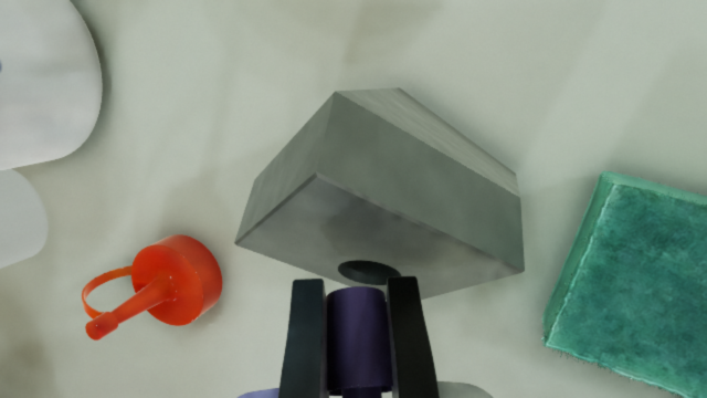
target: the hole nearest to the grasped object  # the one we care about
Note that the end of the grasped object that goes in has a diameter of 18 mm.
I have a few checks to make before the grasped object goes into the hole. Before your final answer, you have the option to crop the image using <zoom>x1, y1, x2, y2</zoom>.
<zoom>220, 158, 460, 398</zoom>
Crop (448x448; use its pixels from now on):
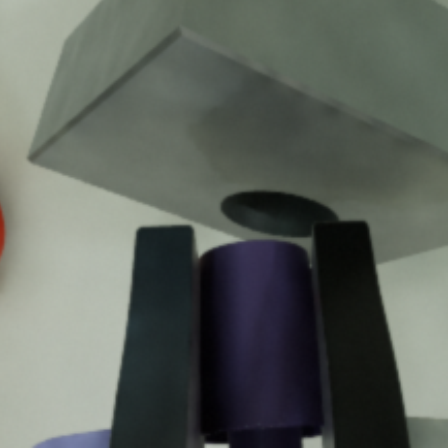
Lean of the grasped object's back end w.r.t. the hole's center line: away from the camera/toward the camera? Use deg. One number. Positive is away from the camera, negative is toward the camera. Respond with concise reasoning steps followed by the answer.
If it were straight, the grasped object would be seen about 72° from end-on
It's seen about 73° from end-on
Its back end leans 73 - 72 = 1° away from the camera, so its leading end points toward the camera
Answer: 1
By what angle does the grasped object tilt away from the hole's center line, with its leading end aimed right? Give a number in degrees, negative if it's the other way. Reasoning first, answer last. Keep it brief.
Leading end at [253, 256]
20 mm back along its center line: [263, 410]
If it were straight, that would be at [230, 408]
The difference has a component of 33.4 px right
At about 7.89 px/mm, that's 33.4 / 7.89 = 4.2 mm
Its back end leans asin(4.2 / 20) = 12° that way, so its leading end points left
Answer: -12
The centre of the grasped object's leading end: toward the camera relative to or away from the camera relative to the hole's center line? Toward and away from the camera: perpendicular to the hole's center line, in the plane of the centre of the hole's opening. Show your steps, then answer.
Leading end at [253, 256], hole at [279, 215]
Gap along the axis ≈ 10.2 mm
Pushed straight in, it lands at [263, 189]
Its miss has a component of 23.3 px toward the camera
Scale that way ≈ 2.47 px/mm
Offset = 23.3 / 2.47 = 9.4 mm
Answer: toward
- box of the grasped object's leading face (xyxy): [197, 238, 308, 272]
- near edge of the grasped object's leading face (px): [255, 238]
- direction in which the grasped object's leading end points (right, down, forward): [-0.06, -0.86, 0.50]
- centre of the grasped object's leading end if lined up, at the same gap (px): [270, 279]
